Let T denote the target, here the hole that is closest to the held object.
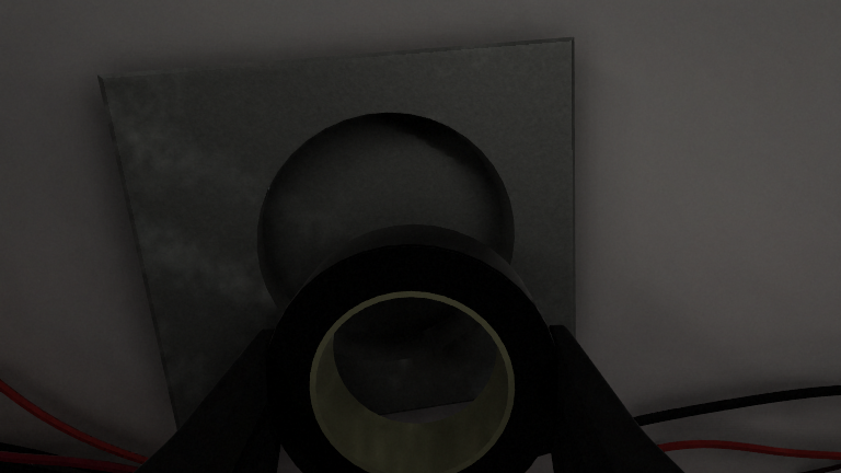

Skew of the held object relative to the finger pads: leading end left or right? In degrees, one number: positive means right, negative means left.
0
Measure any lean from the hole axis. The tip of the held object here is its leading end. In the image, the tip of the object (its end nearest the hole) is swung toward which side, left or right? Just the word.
right
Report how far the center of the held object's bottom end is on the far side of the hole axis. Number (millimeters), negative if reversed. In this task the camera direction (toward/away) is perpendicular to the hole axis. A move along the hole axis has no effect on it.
+21.4
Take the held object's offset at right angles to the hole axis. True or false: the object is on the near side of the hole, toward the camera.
False
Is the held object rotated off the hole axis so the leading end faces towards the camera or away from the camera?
away
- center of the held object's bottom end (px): (414, 348)
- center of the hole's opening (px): (389, 244)
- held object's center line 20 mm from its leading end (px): (411, 387)
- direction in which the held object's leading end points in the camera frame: [0.02, -0.20, 0.98]
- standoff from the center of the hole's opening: 12.5 mm
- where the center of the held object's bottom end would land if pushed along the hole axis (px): (407, 325)
